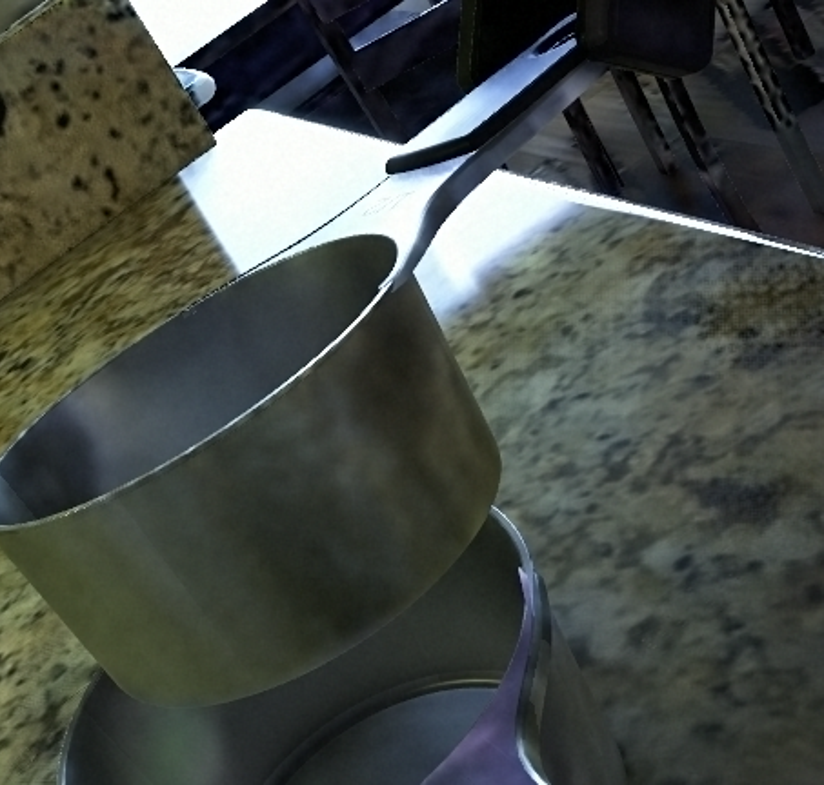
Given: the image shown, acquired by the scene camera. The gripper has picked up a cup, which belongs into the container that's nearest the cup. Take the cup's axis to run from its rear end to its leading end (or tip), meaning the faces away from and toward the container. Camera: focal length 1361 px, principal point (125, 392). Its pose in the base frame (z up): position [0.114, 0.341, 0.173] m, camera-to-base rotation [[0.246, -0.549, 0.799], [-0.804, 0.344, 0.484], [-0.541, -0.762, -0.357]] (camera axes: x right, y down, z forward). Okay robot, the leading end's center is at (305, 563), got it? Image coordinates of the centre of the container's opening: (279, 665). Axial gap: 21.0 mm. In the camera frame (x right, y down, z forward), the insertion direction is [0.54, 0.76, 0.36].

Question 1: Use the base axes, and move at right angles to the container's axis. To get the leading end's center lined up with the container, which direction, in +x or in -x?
+x

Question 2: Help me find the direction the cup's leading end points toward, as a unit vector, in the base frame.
[-0.13, -0.05, -0.99]

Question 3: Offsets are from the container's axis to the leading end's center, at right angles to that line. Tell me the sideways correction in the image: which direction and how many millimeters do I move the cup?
Left, 12.2 mm

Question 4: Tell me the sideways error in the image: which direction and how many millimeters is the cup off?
Right, 12.2 mm

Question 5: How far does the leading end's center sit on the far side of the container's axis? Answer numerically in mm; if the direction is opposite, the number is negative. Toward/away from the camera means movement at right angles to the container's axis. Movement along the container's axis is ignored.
-14.0

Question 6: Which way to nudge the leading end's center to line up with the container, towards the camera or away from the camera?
Away

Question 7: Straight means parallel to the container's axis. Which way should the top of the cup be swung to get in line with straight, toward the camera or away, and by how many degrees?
Toward the camera, 8°

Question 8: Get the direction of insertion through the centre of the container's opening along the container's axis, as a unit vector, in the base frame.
[0.00, 0.00, -1.00]
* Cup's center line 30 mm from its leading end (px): (196, 398)
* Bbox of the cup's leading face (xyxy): [123, 434, 505, 714]
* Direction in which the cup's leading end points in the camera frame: [0.54, 0.81, 0.23]
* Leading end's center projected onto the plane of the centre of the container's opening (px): (373, 662)
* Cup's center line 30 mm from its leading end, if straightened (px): (198, 408)
